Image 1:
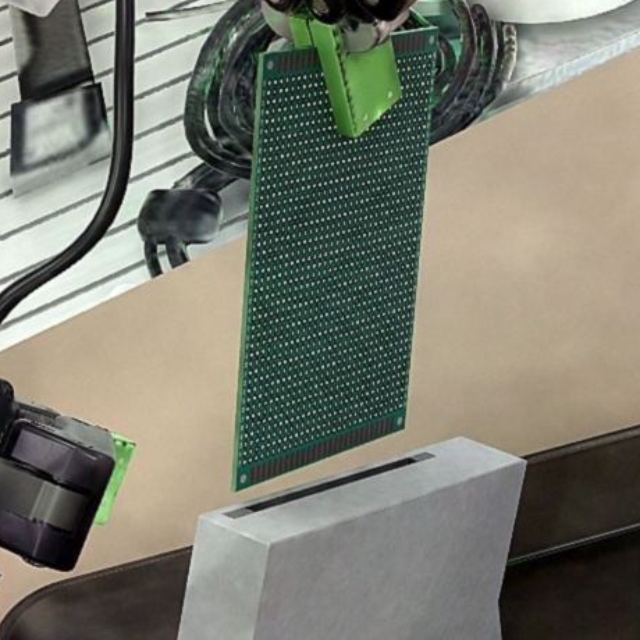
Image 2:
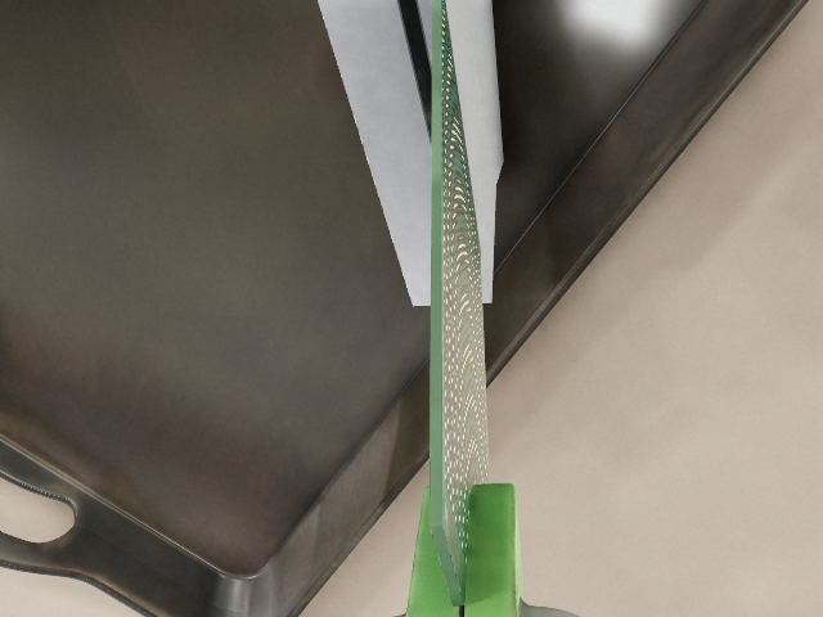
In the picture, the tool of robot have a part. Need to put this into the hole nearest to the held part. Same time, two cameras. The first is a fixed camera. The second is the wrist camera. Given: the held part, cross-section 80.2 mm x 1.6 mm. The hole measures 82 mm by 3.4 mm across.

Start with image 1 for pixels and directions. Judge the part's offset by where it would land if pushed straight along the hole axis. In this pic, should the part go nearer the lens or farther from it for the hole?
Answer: Nearer

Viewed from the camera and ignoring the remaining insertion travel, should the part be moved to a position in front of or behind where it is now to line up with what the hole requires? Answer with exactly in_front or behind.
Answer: in_front

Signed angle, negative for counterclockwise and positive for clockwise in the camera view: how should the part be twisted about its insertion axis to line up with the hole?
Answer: -2°

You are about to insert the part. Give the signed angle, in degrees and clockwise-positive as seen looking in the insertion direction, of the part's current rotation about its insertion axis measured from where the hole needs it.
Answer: +2°

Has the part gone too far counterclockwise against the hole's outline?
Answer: No

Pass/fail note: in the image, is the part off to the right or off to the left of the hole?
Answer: Off to the left

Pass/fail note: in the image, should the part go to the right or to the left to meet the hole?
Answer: To the right

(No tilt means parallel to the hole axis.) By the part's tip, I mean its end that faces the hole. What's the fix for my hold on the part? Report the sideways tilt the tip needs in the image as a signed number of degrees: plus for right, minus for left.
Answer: -6°

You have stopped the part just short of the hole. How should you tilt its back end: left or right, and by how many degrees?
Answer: Right, 6°
